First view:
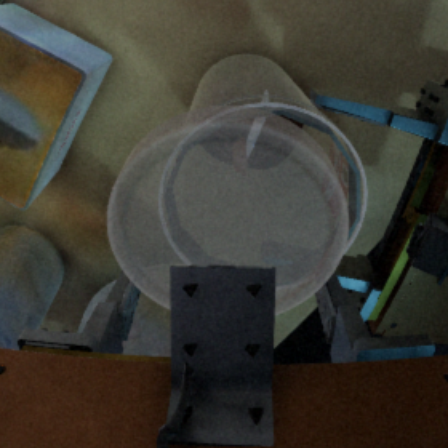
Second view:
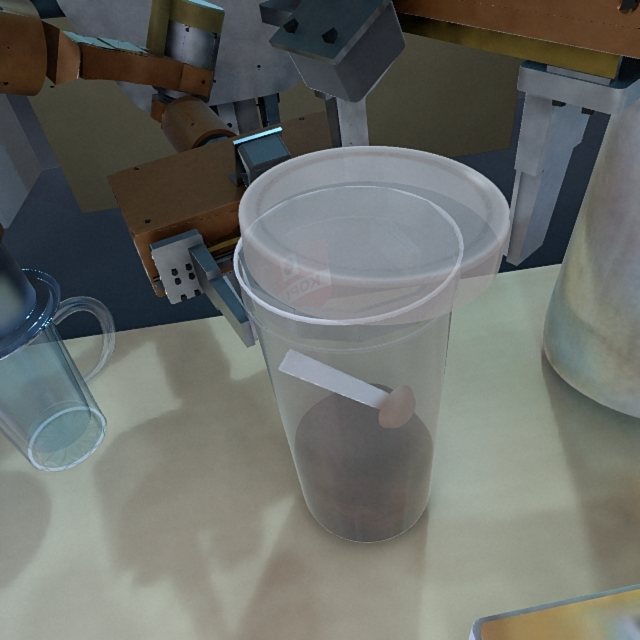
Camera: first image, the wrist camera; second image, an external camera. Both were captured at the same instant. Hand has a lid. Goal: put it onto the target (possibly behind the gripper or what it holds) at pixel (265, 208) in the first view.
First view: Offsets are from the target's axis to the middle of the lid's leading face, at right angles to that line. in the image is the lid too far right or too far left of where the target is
too far left
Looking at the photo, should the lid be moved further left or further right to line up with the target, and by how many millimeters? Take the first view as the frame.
Further right, 16.2 mm
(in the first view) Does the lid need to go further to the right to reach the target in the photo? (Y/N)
Y
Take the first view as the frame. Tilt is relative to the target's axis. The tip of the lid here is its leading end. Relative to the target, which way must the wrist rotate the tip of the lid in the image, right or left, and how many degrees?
Left, 2 degrees
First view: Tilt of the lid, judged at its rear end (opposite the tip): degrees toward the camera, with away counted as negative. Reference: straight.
-4°
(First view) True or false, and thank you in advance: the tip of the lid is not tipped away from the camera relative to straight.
True
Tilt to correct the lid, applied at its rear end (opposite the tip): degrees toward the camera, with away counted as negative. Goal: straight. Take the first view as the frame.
4°
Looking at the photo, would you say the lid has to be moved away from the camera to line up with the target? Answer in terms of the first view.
Yes
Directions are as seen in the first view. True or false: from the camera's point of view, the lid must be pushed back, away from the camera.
True
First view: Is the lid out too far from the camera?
No
